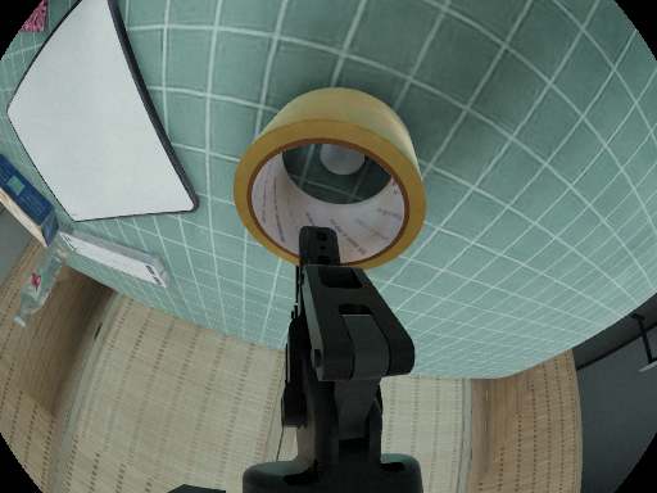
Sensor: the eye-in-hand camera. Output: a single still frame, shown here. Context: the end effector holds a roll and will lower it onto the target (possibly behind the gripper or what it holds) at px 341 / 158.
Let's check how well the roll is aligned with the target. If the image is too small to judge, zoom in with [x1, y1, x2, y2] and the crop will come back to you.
[220, 40, 420, 240]
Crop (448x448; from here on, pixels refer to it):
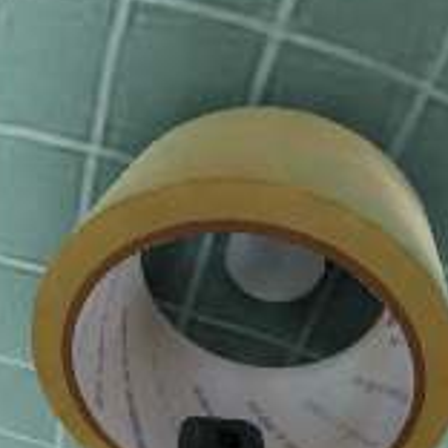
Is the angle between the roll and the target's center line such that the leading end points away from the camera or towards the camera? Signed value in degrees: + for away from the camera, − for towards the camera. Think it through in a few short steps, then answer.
If it were straight, the roll would be seen about 31° from end-on
It's seen about 30° from end-on
Its back end leans 31 - 30 = 1° towards the camera, so its leading end points away from the camera
=> 1
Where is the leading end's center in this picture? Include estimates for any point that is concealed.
x=265, y=267
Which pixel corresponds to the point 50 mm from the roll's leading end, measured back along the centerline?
x=240, y=378
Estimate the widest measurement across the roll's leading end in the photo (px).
329 px
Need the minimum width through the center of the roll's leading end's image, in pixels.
282 px
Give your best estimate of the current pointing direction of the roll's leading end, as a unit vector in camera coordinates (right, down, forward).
[0.14, -0.74, 0.66]
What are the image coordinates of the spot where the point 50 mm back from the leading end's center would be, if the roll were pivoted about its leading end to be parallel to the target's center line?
x=238, y=382
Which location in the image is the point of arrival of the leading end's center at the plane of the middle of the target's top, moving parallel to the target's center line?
x=266, y=264
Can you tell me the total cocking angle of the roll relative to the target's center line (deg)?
2°
